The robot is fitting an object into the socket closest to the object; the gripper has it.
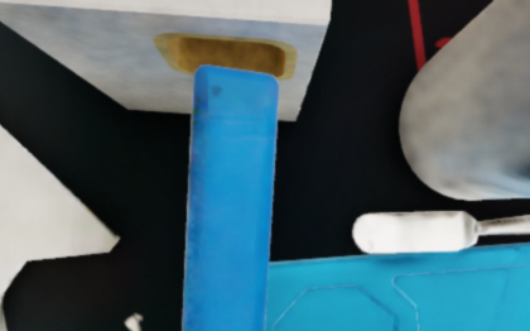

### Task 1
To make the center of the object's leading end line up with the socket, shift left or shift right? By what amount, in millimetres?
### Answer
1.4 mm left
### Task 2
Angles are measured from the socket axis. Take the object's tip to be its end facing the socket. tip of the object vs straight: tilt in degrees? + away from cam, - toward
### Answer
+9°
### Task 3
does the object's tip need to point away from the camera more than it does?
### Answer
no
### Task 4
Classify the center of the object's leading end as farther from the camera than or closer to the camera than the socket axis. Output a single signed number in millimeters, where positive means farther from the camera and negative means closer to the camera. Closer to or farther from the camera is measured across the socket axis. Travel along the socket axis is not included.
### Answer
-5.2
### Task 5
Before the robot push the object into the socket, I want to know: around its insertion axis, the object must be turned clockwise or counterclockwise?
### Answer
Counterclockwise
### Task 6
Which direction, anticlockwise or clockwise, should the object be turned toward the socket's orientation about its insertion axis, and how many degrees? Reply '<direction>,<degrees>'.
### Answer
anticlockwise,7
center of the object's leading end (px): (236, 77)
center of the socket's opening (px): (228, 59)
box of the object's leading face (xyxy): [194, 58, 278, 94]
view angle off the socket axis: 73 degrees
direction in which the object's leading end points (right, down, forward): [0.05, -1.00, 0.05]
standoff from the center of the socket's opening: 4.3 mm
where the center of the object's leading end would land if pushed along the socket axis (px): (238, 49)
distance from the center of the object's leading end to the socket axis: 5.3 mm
